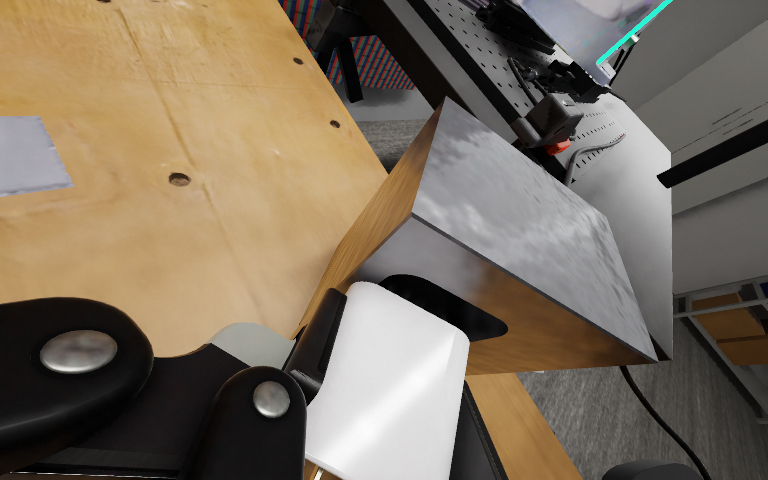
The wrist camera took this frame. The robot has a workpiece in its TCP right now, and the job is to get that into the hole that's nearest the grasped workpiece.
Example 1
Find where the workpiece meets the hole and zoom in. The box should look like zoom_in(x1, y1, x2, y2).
zoom_in(280, 160, 600, 480)
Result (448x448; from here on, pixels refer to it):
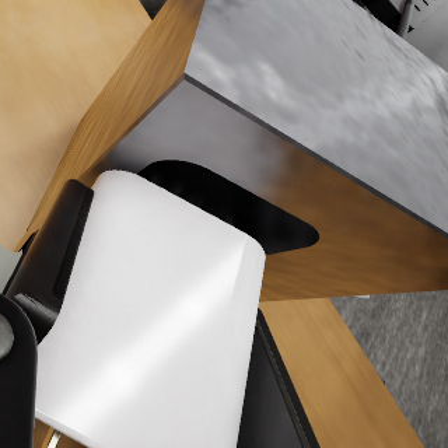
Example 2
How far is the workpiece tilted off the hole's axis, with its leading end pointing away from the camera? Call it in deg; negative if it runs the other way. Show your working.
If it were straight, the workpiece would be seen about 69° from end-on
It's seen about 63° from end-on
Its rear end leans 69 - 63 = 6° toward the camera, so its leading end points away from the camera
=> 6
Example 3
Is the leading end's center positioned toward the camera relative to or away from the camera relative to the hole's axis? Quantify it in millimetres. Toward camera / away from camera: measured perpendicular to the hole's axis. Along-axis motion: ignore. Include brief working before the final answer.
Leading end at (171, 227), hole at (217, 214)
Gap along the axis ≈ 4.2 mm
Pushed straight in, it lands at (174, 211)
Its miss has a component of 7.2 px away from the camera
Scale that way ≈ 1.74 px/mm
Offset = 7.2 / 1.74 = 4.1 mm
=> away, 4.1 mm
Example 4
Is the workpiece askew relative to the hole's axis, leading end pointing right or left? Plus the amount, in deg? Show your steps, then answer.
Leading end at (171, 227)
30 mm back along its center line: (120, 366)
If it were straight, that would be at (135, 375)
The difference has a component of 16.0 px left
At about 5.36 px/mm, that's 16.0 / 5.36 = 3.0 mm
Its rear end leans asin(3.0 / 30) = 6° that way, so its leading end points right
=> right, 6°
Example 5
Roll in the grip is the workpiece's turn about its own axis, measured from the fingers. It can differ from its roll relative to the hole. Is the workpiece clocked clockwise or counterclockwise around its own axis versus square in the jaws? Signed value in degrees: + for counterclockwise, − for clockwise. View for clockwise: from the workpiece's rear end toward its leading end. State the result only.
12
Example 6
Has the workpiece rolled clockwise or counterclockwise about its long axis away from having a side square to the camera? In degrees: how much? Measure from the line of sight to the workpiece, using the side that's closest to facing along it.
clockwise, 12°
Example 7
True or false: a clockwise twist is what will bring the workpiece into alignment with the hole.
True
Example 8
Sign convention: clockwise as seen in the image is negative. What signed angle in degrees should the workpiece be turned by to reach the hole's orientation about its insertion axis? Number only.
-11
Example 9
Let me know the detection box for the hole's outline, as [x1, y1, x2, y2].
[123, 160, 319, 255]
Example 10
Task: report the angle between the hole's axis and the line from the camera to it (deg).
65°
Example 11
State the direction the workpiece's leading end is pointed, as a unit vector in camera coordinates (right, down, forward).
[0.36, -0.65, 0.66]
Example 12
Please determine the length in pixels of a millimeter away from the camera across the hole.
1.8
